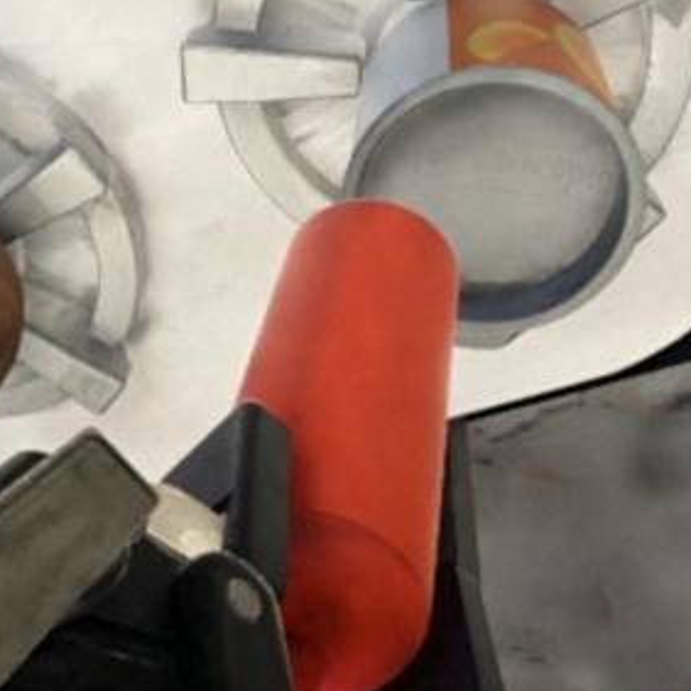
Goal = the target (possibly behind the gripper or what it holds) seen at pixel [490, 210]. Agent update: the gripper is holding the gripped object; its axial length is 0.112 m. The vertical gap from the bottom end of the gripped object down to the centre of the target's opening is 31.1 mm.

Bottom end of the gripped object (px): (371, 271)
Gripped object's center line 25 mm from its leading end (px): (355, 347)
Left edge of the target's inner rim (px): (356, 217)
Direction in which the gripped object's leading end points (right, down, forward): [0.18, -0.56, 0.81]
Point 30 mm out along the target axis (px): (500, 283)
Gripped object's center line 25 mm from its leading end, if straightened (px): (367, 345)
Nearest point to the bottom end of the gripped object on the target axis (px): (501, 286)
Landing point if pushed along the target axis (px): (375, 197)
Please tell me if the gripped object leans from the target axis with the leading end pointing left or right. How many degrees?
5 degrees right
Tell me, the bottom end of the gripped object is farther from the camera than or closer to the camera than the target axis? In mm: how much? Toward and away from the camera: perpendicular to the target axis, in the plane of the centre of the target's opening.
4.7 mm closer
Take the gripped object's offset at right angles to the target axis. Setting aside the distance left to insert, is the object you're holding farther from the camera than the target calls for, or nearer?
Nearer
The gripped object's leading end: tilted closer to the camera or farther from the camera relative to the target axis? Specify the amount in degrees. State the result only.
1 degree closer
